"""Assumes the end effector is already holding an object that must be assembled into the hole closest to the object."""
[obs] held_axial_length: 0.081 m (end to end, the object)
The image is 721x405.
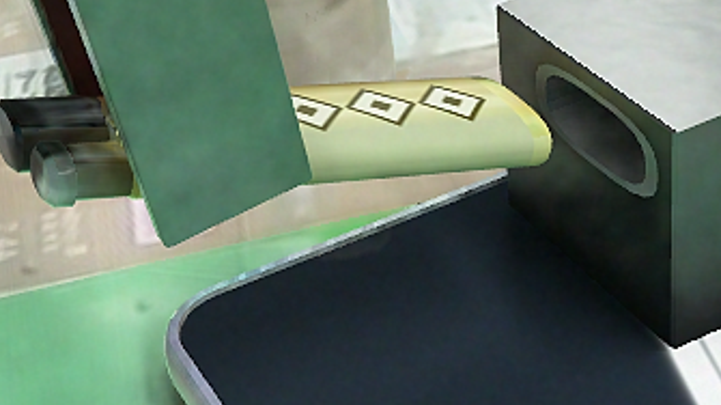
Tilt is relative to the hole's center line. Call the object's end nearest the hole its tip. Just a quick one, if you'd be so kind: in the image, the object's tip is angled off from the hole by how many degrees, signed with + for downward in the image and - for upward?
+14°
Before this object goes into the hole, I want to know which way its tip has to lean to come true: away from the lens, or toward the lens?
Toward the lens
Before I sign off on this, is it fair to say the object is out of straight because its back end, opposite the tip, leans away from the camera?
No
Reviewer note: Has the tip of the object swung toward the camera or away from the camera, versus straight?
The tip has swung 10° away from the camera.
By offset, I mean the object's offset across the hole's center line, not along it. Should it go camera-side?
Yes.
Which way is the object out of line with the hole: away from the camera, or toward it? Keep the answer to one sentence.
It is out of line away from the camera.
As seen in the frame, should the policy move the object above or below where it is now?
Below
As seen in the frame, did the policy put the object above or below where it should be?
Above
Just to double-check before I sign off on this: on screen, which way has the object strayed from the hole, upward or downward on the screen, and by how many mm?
Upward, 6 mm
